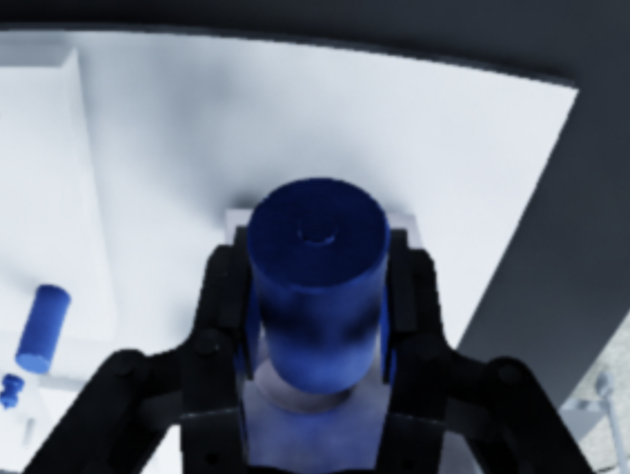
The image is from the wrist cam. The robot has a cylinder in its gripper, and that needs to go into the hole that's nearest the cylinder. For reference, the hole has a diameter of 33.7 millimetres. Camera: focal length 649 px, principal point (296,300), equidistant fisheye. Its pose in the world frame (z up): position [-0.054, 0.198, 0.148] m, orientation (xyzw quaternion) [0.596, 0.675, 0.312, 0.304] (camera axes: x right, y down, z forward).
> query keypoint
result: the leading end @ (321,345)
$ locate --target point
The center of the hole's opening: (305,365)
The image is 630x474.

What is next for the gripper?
Swing the cylinder's back end 6 degrees right and 10 degrees farther from the camera, pivoting on its leading end. Shift the cylinder 3.5 mm left and 4.7 mm closer to the camera. Then guide it straight in.
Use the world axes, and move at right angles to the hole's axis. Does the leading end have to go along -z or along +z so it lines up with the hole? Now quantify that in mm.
4.1 mm +z
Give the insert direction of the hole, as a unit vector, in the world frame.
[1.00, 0.01, 0.00]
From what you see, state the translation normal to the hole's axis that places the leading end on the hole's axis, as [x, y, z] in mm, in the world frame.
[0.0, -4.2, 4.1]
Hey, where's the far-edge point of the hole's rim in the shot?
(315,322)
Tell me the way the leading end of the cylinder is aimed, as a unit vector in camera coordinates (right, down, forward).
[0.05, 0.50, 0.87]
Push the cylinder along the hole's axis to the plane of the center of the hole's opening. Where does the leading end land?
(319,355)
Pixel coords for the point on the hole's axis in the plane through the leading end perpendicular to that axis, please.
(307,355)
